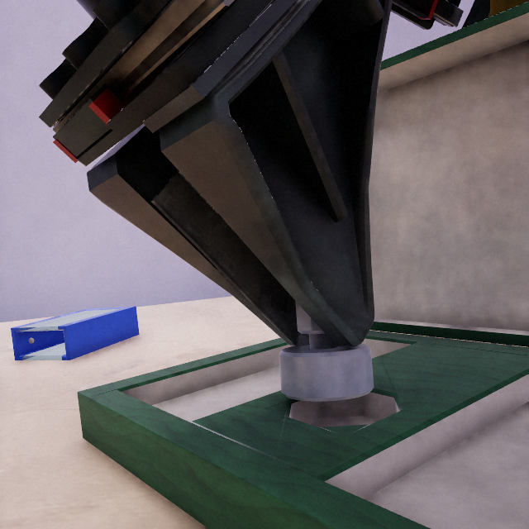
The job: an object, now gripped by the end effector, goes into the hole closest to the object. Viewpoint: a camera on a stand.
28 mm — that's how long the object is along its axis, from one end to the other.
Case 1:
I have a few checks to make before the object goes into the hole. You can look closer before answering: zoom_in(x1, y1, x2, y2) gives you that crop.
zoom_in(210, 270, 450, 510)
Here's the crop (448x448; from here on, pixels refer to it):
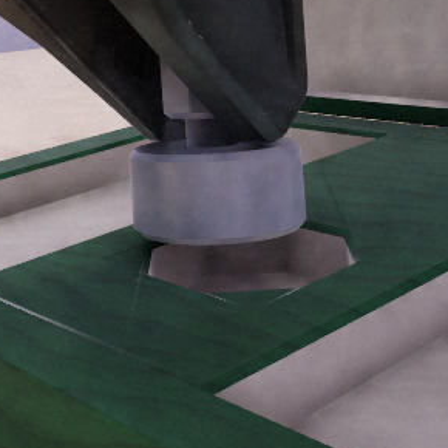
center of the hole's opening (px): (247, 250)
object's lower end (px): (219, 227)
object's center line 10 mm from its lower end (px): (214, 161)
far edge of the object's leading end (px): (218, 212)
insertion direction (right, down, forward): [0.10, 0.99, 0.06]
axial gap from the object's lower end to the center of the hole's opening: 2.2 mm
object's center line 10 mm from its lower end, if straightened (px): (213, 162)
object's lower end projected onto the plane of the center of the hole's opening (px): (220, 242)
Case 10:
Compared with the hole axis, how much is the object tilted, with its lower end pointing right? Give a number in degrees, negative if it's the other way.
-1
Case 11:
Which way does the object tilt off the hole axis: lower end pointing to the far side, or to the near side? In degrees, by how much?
7° to the near side
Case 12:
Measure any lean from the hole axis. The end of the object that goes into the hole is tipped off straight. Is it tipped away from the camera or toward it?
toward
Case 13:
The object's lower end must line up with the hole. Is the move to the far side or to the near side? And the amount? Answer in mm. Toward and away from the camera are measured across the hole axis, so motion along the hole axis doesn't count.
4.6 mm to the near side
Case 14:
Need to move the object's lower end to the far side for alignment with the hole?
no
